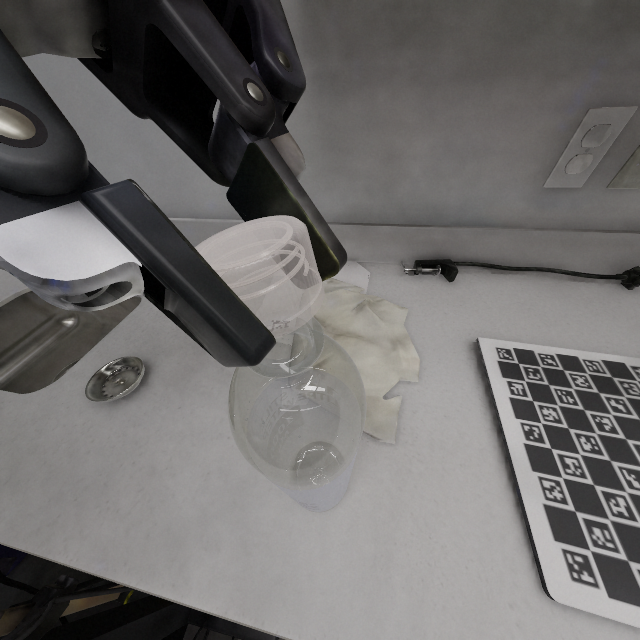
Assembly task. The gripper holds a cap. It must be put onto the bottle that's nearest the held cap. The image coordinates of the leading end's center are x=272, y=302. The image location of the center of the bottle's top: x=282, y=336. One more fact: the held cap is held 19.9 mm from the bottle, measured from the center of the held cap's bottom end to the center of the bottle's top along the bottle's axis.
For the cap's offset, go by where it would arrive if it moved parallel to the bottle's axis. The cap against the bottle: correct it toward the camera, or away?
away
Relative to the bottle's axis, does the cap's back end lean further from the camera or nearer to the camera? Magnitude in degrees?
7° further
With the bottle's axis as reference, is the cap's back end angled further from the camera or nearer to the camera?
further
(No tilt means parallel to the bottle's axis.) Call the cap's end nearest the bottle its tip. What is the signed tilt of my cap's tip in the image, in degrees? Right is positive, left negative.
8°
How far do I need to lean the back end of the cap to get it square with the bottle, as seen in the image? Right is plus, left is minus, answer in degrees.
8°
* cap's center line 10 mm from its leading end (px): x=259, y=273
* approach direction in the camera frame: [0.05, 0.69, 0.72]
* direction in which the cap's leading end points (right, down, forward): [0.22, 0.72, 0.66]
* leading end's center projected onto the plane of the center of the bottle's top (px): x=284, y=344
